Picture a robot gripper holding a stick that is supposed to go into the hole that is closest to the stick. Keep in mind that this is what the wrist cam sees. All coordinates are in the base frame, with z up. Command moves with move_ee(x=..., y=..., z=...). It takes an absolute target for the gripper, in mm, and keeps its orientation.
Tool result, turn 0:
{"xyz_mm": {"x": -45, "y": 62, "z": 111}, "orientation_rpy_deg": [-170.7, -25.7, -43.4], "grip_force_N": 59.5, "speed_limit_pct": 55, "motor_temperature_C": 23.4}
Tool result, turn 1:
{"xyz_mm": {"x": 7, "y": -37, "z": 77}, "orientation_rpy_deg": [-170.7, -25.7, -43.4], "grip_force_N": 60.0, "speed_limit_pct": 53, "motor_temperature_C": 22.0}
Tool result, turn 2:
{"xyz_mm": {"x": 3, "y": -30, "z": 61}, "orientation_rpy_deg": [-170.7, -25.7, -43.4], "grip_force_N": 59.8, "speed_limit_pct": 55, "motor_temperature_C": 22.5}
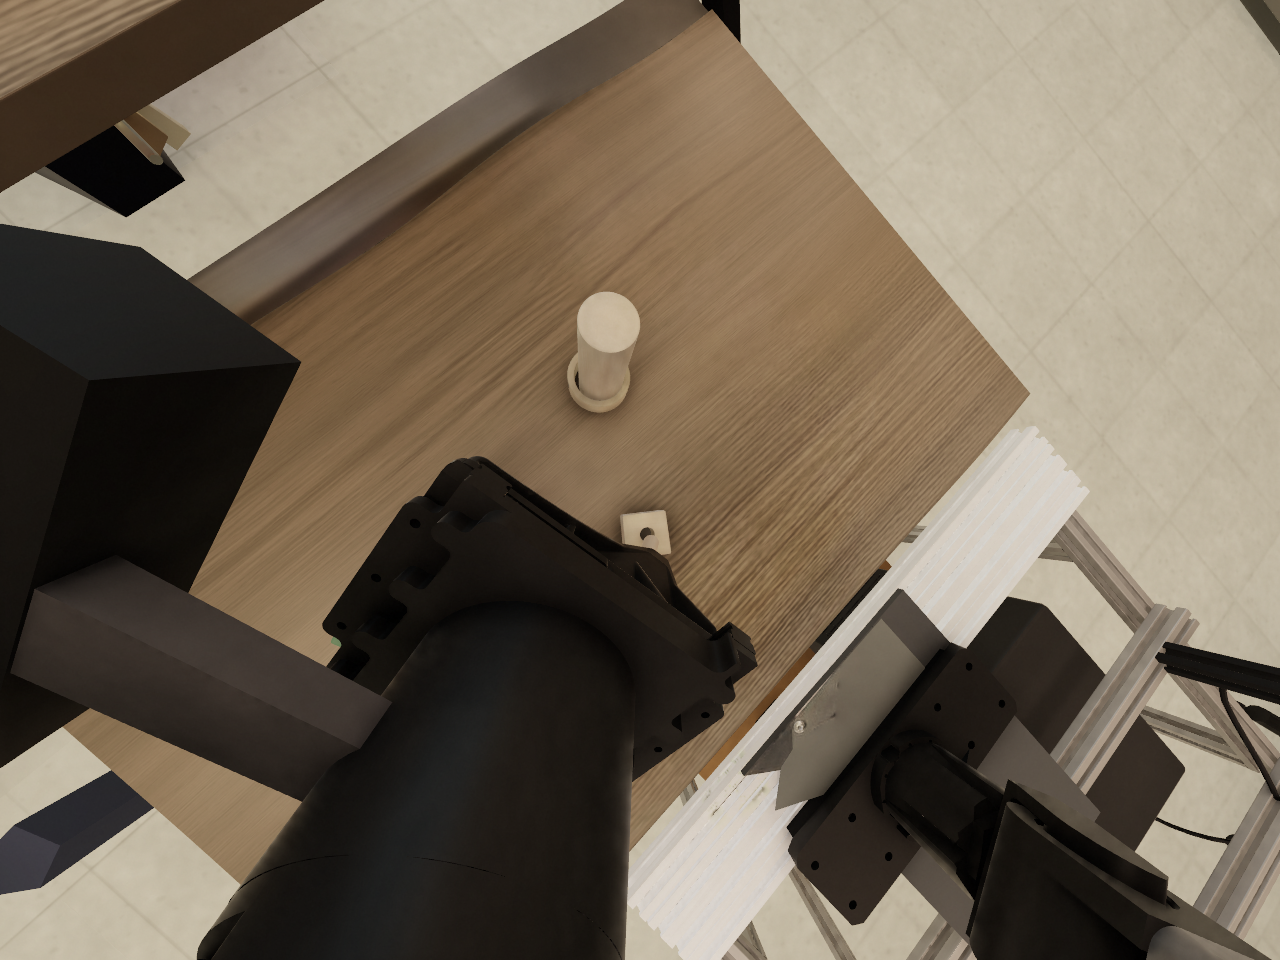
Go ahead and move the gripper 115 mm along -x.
move_ee(x=-112, y=-30, z=61)

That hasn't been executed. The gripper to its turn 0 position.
move_ee(x=-45, y=62, z=111)
